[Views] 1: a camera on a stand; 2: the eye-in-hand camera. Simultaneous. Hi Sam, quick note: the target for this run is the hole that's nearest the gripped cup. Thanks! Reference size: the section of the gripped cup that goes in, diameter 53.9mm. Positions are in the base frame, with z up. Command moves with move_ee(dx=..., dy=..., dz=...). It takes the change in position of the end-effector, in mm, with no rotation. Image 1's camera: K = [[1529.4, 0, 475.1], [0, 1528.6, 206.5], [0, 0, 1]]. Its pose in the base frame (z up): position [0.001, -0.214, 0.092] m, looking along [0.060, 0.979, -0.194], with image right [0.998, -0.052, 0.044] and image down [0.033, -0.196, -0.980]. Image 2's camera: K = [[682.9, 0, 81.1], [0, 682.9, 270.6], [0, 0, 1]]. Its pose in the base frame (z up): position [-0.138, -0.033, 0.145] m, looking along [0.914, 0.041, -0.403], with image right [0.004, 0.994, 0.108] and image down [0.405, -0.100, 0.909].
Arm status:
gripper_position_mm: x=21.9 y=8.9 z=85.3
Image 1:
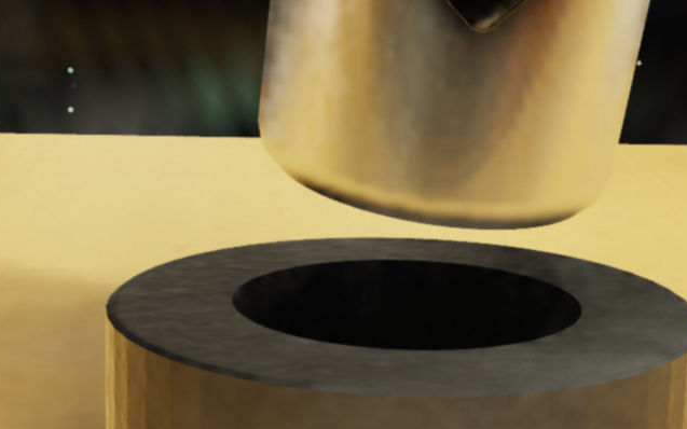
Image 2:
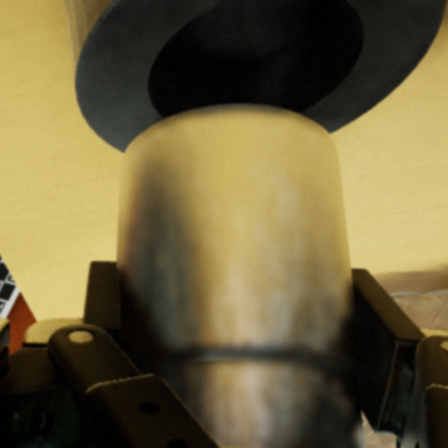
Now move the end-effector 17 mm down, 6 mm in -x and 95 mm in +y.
move_ee(dx=-6.0, dy=95.0, dz=-17.0)
